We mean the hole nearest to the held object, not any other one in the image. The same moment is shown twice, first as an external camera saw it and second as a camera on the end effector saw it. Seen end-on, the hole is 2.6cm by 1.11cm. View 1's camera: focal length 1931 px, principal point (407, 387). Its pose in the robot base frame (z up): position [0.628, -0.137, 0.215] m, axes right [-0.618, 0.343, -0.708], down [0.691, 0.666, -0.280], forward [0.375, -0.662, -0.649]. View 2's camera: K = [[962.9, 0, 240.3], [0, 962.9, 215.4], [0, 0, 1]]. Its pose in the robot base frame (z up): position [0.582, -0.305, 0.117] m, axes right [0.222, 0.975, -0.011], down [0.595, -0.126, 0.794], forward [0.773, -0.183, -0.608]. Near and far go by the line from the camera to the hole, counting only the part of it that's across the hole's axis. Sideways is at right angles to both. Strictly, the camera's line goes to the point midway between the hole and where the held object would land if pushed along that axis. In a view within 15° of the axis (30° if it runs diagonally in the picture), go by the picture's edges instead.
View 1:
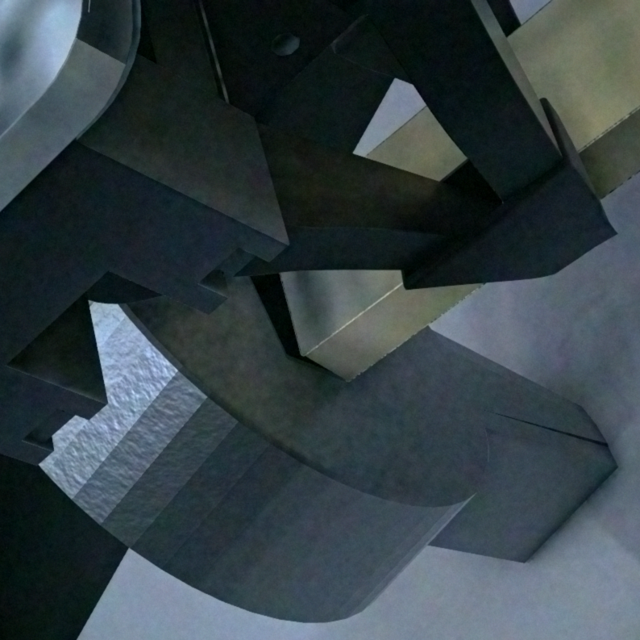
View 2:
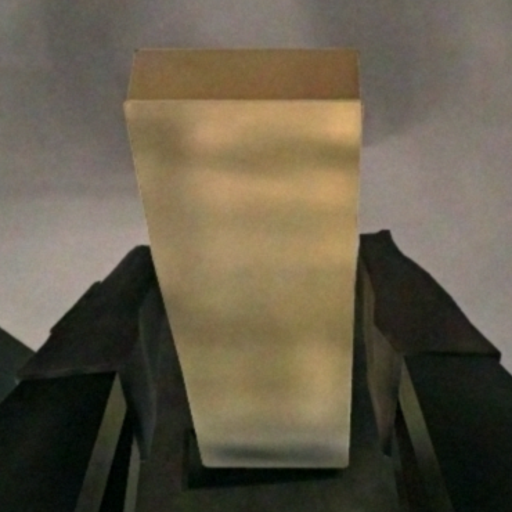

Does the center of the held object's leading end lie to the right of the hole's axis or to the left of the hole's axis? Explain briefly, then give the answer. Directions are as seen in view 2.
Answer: Leading end at (276, 443), hole at (260, 451)
Gap along the axis ≈ 2.8 mm
Pushed straight in, it lands at (279, 449)
Its miss has a component of 17.7 px right
Scale that way ≈ 5.76 px/mm
Offset = 17.7 / 5.76 = 3.1 mm
Answer: Right

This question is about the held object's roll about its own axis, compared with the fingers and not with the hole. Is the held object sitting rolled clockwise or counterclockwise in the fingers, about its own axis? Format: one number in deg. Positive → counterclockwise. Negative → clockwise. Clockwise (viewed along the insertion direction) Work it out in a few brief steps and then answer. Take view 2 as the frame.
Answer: Across its leading end, its midline runs from (205, 443) to (347, 443)
Square in the fingers, that would run from (205, 445) to (347, 440)
So it's rolled about 2° clockwise
Answer: -2

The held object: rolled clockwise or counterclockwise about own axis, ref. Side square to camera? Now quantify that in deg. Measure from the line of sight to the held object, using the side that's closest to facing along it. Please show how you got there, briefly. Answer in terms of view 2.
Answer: Across its leading end, its midline runs from (205, 443) to (347, 443)
Square to the camera, that would run from (205, 448) to (347, 437)
So it's rolled about 5° clockwise
Answer: Clockwise, 5°

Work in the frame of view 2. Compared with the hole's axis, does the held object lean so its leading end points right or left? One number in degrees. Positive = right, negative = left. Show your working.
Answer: Leading end at (276, 443)
50 mm back along its center line: (260, 244)
If it were straight, that would be at (202, 286)
The difference has a component of 71.1 px right
At about 7.5 px/mm, that's 71.1 / 7.5 = 9.5 mm
Its rear end leans asin(9.5 / 50) = 11° that way, so its leading end points left
Answer: -11

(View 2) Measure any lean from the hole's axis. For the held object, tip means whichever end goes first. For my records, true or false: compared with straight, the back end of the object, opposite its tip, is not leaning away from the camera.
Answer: False

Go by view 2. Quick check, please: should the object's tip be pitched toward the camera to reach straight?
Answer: No

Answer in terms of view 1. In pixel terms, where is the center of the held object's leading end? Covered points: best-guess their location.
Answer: (306, 308)

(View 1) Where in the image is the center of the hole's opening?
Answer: (287, 307)

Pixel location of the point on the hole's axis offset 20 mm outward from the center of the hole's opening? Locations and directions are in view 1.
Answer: (371, 207)

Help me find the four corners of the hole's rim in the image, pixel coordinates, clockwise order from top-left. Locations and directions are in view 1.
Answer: (232, 239), (288, 263), (344, 377), (287, 355)

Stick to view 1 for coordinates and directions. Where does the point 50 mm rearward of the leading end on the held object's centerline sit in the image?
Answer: (577, 100)

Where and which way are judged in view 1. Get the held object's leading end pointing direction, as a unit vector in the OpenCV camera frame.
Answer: [-0.75, 0.54, 0.38]

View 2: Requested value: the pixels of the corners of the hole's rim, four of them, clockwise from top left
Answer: (189, 429), (332, 415), (336, 475), (187, 489)

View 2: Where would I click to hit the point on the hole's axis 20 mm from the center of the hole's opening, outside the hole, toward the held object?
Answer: (234, 400)

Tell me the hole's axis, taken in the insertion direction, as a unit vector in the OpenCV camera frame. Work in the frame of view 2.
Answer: [0.22, 0.59, 0.77]

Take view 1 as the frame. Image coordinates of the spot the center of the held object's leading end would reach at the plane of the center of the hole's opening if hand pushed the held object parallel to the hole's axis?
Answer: (295, 322)
